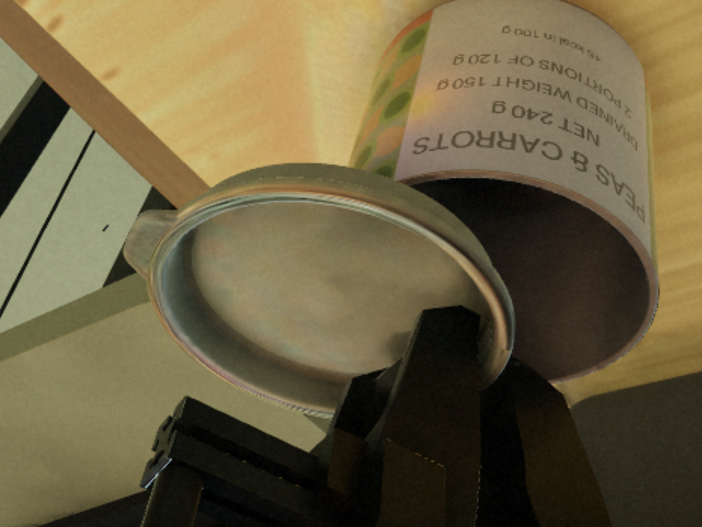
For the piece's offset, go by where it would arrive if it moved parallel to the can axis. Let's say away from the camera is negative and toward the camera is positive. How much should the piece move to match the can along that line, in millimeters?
-6.5 mm

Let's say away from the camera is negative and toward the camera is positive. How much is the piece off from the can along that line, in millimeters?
+6.5 mm

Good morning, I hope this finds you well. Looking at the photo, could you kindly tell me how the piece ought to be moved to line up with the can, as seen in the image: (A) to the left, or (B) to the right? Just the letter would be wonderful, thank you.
B

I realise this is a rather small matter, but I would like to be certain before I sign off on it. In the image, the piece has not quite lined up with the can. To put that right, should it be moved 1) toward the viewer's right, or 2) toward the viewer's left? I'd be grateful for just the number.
1

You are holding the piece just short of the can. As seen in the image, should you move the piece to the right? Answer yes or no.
Yes
